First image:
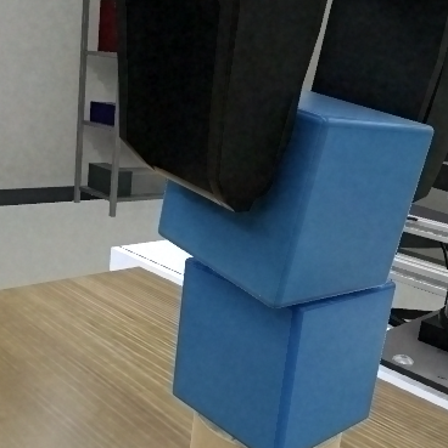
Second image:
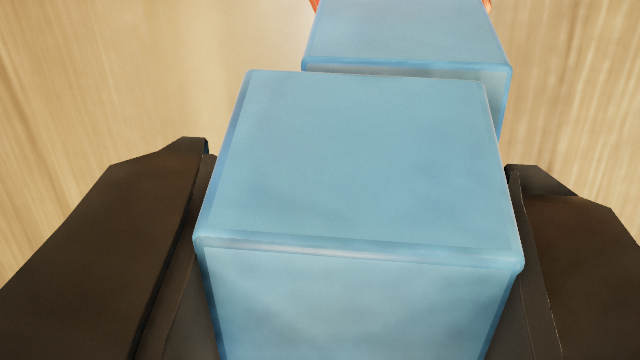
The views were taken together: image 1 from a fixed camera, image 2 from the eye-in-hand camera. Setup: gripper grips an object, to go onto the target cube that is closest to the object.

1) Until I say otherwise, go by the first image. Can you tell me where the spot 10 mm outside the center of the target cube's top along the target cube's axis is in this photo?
[297, 217]
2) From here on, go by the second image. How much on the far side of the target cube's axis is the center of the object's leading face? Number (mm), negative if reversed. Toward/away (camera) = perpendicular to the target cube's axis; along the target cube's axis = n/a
0.1
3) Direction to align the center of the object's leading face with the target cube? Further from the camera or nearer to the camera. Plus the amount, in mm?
0.1 mm nearer
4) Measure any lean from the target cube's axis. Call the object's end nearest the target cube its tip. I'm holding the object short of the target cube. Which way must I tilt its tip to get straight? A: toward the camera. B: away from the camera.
B
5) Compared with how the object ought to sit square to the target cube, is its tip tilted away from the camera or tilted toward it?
Toward it
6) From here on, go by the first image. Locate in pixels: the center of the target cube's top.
[290, 269]
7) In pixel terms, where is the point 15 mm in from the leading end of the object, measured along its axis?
[291, 179]
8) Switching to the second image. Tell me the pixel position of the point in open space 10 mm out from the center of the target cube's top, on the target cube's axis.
[399, 196]
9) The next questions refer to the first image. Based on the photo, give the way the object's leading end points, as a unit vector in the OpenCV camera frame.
[-0.20, 0.93, 0.32]
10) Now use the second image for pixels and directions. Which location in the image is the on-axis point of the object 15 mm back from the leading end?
[352, 244]
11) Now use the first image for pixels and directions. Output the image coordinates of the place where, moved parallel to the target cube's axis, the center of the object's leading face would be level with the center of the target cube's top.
[269, 274]
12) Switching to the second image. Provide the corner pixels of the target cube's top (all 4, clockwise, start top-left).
[298, 56], [518, 64], [482, 236], [303, 226]
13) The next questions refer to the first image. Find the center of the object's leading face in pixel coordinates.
[271, 260]
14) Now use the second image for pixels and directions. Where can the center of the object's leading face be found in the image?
[357, 164]
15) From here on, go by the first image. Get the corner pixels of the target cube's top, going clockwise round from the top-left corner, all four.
[181, 257], [283, 241], [399, 282], [300, 309]
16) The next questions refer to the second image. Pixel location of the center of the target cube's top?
[398, 154]
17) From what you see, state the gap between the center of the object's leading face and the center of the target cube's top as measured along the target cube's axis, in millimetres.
2.6
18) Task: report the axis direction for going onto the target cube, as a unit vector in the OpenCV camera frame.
[0.10, -0.58, 0.81]
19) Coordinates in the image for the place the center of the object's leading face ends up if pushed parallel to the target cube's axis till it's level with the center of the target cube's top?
[357, 154]
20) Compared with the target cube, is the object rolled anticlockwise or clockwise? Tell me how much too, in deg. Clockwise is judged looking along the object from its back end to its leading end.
1 deg clockwise
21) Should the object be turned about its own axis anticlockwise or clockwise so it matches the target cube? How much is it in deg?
1 deg anticlockwise
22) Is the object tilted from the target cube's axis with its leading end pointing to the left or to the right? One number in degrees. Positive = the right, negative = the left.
-1
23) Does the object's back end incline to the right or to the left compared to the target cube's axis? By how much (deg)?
1 deg right
